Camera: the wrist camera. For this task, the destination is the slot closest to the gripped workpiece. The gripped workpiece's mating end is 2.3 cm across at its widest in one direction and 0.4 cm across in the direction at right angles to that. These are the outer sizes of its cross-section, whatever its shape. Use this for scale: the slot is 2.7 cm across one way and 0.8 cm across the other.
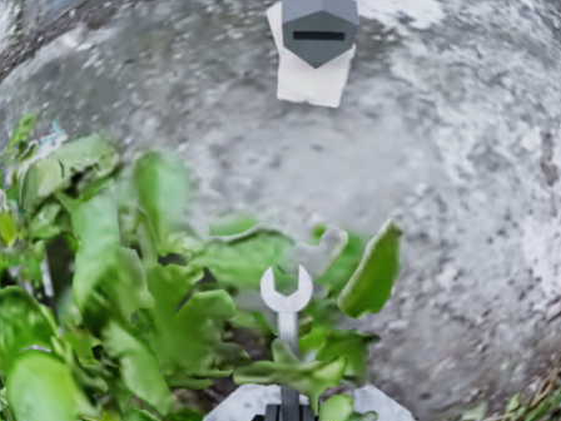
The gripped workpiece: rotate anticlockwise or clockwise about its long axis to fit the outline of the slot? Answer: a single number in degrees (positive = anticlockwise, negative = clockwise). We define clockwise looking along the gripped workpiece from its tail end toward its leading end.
-1.5

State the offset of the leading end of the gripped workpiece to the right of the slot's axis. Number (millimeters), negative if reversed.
-17

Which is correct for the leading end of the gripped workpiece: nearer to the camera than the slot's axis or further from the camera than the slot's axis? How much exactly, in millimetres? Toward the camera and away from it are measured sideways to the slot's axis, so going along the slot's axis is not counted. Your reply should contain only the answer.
7 mm nearer

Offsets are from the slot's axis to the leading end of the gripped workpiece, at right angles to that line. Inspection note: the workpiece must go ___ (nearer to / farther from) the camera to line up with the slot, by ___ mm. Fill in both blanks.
Farther from, 7 mm

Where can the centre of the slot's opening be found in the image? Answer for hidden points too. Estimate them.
(319, 35)

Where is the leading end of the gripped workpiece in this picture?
(285, 263)

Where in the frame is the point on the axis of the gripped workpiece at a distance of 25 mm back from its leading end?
(287, 320)

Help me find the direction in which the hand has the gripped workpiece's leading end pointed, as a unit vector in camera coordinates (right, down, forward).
[-0.02, -1.00, -0.06]

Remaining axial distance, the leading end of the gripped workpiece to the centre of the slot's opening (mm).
116 mm

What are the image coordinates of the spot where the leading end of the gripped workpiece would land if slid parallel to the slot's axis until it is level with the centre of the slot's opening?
(285, 28)

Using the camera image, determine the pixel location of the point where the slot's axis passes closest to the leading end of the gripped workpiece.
(324, 262)
